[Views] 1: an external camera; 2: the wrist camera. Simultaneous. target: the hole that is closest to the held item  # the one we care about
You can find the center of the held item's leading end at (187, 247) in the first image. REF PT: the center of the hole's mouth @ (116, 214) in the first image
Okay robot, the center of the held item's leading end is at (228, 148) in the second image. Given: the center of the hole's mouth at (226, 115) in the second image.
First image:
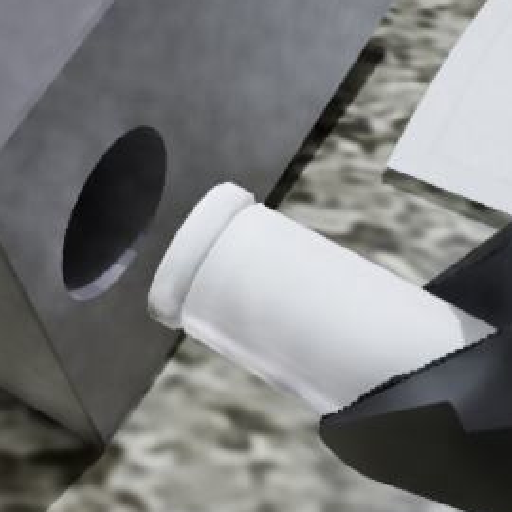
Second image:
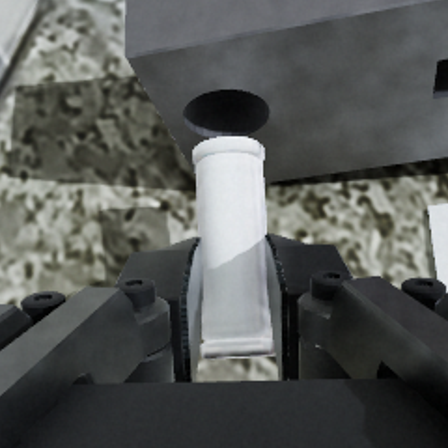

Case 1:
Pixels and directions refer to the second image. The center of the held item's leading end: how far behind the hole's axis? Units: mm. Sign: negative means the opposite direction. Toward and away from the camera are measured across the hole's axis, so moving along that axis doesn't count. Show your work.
The second image: leading end at (228, 148), hole at (226, 115)
The first image: leading end at (187, 247), hole at (116, 214)
Let g be the gap along the axis, d the offset away from the second image's camera, and s the offset to the right in the second image
s ≈ 0.0 mm
In the second image it looks 8.4 mm out along the axis: 0.83 g + 0.55 d = 8.4
In the first image it looks 0.3 mm across the axis (down is positive): 0.58 d - 0.81 s = 0.3
Solving: g = 9.8 mm, d = 0.5 mm
So: 0.5
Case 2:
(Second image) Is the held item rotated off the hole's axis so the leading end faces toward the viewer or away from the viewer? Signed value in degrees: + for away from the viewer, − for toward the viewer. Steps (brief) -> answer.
If it were straight, the held item would be seen about 59° from end-on
It's seen about 70° from end-on
Its tail end leans 70 - 59 = 11° away from the viewer, so its leading end points toward the viewer
So: -11
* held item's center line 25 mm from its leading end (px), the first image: (391, 364)
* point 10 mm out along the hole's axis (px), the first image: (188, 245)
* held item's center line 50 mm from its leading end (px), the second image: (238, 344)
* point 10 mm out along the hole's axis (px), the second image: (228, 148)
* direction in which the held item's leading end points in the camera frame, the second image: [-0.05, -0.97, 0.23]
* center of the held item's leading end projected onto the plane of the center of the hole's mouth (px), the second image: (226, 116)
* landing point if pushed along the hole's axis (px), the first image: (116, 216)
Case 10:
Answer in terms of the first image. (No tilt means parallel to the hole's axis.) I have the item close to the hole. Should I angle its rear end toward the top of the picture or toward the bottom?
Top
